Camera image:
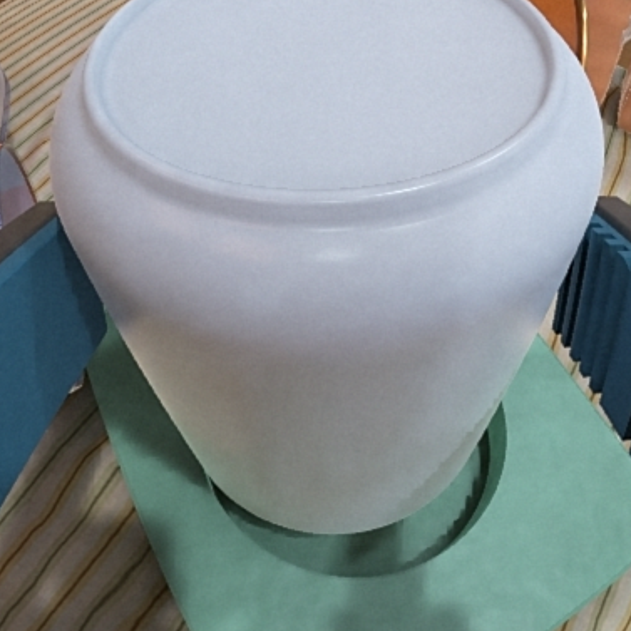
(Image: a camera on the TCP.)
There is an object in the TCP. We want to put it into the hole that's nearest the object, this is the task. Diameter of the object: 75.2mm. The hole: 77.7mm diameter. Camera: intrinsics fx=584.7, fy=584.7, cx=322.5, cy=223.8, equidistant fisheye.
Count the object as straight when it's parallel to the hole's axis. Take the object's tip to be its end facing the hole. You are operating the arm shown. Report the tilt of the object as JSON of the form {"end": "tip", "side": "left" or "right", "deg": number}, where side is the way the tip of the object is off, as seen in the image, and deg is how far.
{"end": "tip", "side": "right", "deg": 5}
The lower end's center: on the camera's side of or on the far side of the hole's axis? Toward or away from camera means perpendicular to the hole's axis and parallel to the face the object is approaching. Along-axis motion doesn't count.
far side
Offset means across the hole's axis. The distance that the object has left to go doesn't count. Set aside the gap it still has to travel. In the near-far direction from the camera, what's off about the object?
It's too far from the camera.
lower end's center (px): (333, 385)
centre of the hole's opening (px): (356, 421)
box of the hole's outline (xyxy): [198, 291, 505, 577]
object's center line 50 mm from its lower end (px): (329, 265)
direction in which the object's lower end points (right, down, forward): [0.03, 0.65, 0.76]
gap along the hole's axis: 3.7 mm
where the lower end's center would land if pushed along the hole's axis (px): (332, 391)
